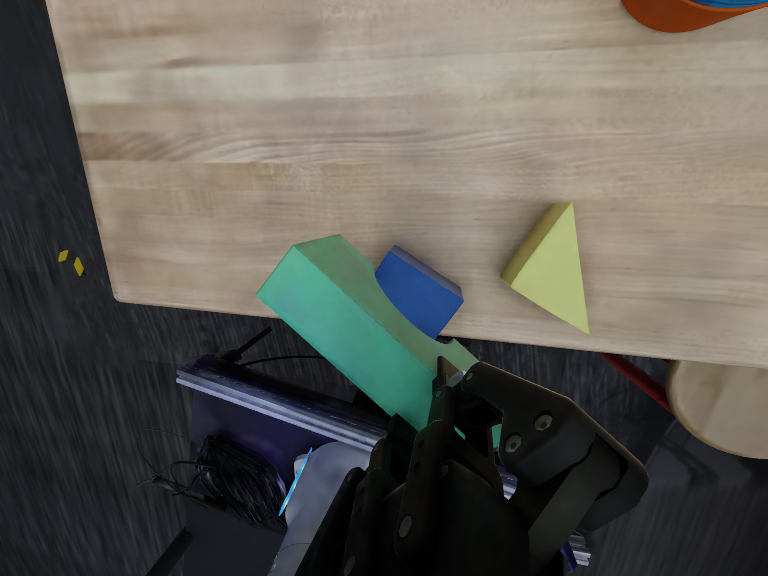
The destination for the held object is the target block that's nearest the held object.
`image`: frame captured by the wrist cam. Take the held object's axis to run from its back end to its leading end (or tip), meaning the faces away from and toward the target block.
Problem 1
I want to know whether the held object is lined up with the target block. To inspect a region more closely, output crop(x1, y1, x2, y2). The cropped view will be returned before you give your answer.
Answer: crop(250, 150, 490, 390)
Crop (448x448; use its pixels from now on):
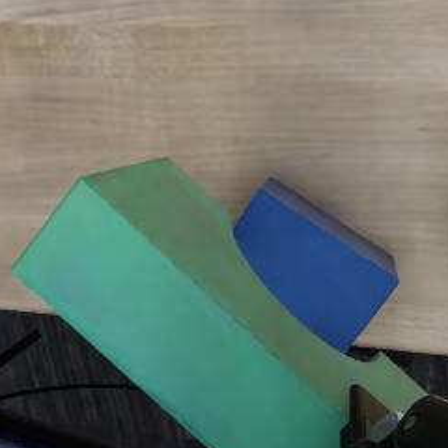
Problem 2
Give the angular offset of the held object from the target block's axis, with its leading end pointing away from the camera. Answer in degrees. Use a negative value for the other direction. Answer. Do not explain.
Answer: 1
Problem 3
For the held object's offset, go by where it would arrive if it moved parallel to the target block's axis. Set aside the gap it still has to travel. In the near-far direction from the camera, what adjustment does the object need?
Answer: Move it farther from the camera.
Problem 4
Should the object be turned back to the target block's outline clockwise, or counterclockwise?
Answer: counterclockwise
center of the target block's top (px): (284, 300)
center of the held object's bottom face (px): (277, 313)
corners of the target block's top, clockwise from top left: (258, 186), (402, 280), (307, 403), (177, 317)
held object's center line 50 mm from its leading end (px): (256, 365)
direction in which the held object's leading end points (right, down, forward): [0.18, -0.25, 0.95]
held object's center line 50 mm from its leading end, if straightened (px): (256, 368)
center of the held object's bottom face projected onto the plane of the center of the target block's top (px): (285, 291)
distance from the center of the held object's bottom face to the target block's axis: 4.2 mm
